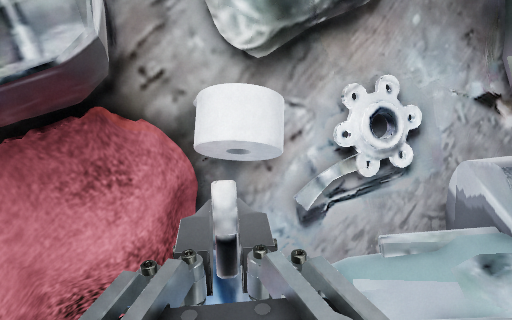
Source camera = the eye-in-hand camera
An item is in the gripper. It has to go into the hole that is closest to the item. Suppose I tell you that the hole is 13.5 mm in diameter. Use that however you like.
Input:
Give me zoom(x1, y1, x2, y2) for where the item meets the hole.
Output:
zoom(160, 130, 310, 280)
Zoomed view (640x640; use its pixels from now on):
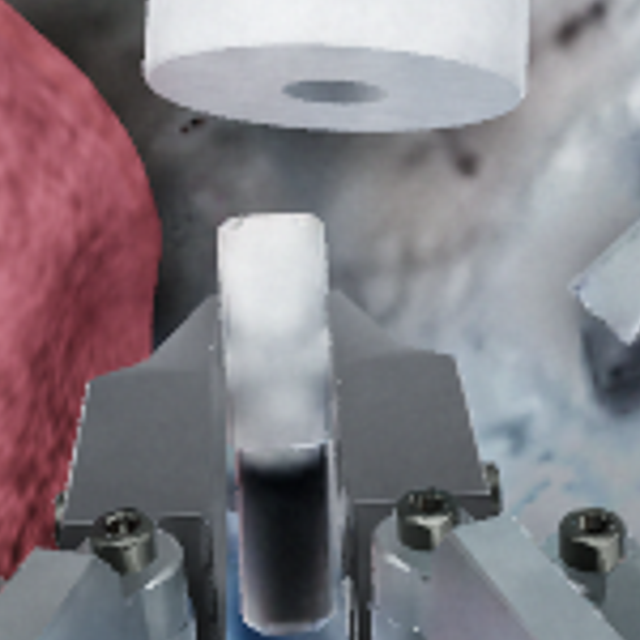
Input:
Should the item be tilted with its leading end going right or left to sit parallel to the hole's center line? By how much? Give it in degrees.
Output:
6 deg right
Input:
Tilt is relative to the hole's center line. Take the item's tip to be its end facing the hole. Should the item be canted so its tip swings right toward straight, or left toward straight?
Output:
Right
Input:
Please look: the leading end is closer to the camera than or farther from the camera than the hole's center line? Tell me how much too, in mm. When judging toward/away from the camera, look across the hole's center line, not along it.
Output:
Unclear from this view: probably between 6.0 mm closer and 4.0 mm farther. I'd look again from closer, or from another side.
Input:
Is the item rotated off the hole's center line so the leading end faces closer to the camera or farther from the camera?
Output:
closer
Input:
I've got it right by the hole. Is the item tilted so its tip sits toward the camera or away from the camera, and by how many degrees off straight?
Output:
Tip toward the camera, 8°
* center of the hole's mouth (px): (335, 92)
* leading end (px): (270, 215)
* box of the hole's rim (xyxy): [281, 79, 388, 104]
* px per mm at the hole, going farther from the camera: 1.8
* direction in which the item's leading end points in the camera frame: [-0.05, -1.00, 0.07]
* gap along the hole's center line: 16.5 mm
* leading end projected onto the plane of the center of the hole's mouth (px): (278, 82)
